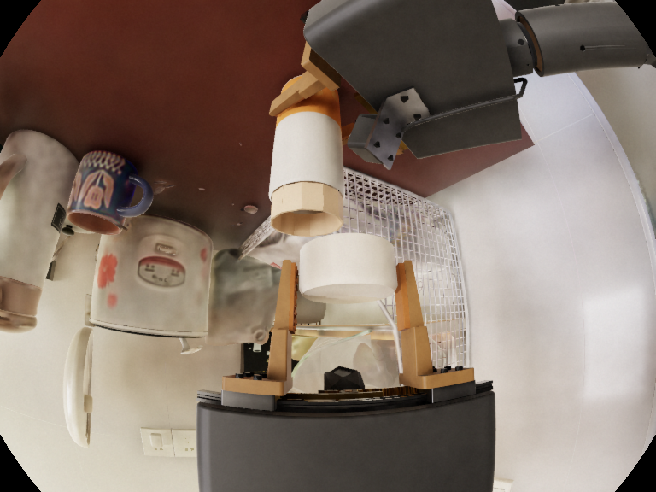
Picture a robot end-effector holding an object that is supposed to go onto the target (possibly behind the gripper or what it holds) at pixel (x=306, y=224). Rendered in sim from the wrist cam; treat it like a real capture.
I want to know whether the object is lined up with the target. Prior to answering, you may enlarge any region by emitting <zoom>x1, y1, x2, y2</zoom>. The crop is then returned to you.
<zoom>170, 60, 470, 360</zoom>
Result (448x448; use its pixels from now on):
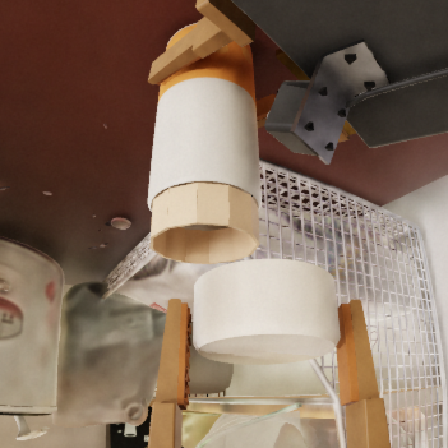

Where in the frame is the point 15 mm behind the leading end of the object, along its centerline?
(266, 329)

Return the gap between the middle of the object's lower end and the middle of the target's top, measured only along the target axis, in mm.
24.9

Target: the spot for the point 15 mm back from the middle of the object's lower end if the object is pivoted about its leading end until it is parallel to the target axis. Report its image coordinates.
(266, 330)

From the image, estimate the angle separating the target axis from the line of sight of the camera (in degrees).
68

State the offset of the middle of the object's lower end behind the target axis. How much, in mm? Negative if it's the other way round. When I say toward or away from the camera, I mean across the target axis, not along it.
-18.4

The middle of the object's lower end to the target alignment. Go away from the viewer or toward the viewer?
Away

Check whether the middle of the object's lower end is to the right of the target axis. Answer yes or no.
Yes

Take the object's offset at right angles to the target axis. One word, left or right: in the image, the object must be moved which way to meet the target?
left

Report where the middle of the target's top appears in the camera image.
(204, 246)

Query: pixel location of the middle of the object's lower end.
(264, 289)

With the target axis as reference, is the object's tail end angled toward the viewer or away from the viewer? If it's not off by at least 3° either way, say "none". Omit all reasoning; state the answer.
Toward

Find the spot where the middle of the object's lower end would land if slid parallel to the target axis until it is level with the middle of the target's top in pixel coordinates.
(261, 227)
